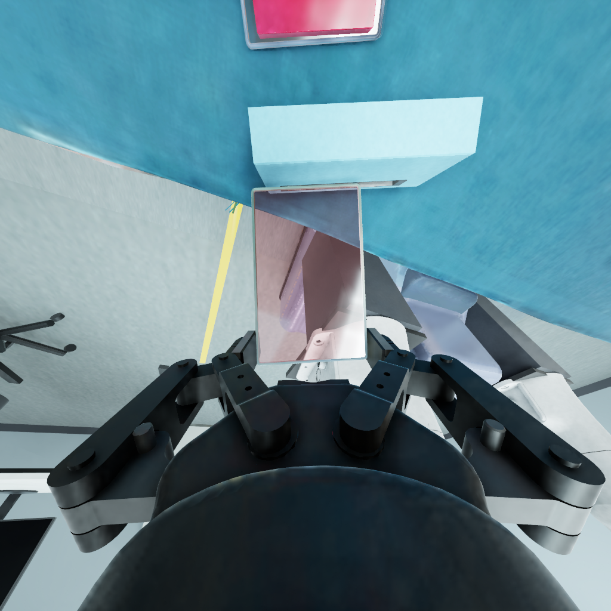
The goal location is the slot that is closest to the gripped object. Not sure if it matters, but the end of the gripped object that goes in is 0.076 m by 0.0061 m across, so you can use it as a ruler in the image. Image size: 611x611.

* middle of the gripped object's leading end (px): [305, 186]
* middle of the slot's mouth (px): [342, 185]
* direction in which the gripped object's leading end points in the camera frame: [-0.04, -1.00, -0.06]
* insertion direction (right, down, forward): [-0.05, -0.97, -0.25]
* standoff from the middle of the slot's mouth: 2.0 mm
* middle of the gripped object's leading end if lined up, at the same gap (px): [342, 188]
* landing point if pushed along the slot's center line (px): [304, 183]
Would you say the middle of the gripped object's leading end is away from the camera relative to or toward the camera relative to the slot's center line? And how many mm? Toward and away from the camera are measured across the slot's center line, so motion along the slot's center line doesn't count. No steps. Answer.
toward, 12.1 mm
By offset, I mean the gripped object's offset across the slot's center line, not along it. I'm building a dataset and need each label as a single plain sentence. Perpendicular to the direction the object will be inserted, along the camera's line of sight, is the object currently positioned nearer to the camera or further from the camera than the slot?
It is positioned nearer to the camera.
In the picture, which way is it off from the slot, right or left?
left
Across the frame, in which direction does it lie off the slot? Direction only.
left
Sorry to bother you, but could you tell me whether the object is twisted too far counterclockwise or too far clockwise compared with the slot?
Counterclockwise
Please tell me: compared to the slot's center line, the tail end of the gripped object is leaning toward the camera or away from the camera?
toward
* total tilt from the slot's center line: 11.3°
